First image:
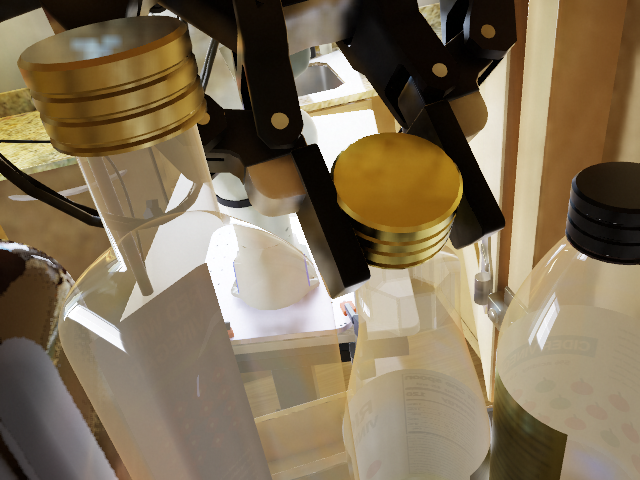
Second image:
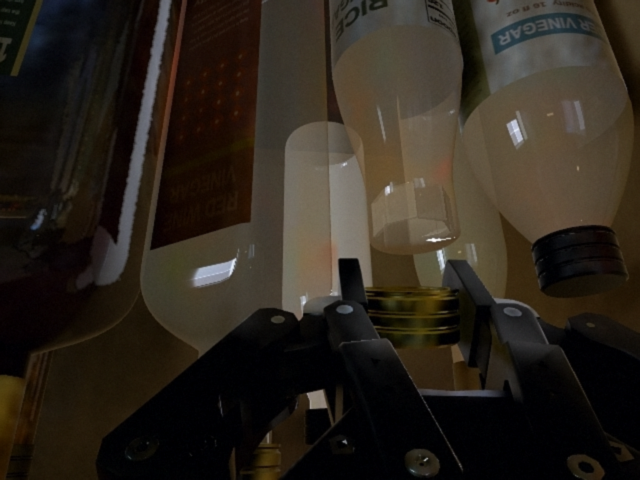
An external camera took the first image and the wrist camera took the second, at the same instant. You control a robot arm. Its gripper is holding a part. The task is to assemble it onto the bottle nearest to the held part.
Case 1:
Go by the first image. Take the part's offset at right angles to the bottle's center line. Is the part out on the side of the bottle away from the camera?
No

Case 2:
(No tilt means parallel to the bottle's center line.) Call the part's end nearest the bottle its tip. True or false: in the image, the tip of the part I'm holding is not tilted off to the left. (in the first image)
False

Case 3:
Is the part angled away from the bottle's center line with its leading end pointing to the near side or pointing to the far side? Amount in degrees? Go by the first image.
Far side, 20°

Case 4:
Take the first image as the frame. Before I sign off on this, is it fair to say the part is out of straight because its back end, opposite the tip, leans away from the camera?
No
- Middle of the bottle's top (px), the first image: [405, 266]
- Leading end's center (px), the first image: [389, 218]
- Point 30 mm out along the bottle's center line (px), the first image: [400, 179]
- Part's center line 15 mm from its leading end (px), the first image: [395, 183]
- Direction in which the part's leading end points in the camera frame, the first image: [0.00, 0.58, 0.82]
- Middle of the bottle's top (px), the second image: [414, 237]
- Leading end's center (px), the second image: [407, 288]
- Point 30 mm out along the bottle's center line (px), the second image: [423, 319]
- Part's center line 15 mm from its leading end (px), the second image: [407, 332]
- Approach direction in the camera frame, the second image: [-0.02, -0.91, 0.42]
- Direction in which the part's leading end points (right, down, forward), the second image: [0.00, -1.00, 0.05]
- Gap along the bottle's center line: 18.9 mm
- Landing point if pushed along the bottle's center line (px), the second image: [402, 238]
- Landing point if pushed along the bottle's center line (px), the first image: [393, 271]

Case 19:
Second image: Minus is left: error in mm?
-4.3 mm

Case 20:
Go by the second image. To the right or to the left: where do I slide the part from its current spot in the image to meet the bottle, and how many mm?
To the right, 4.3 mm
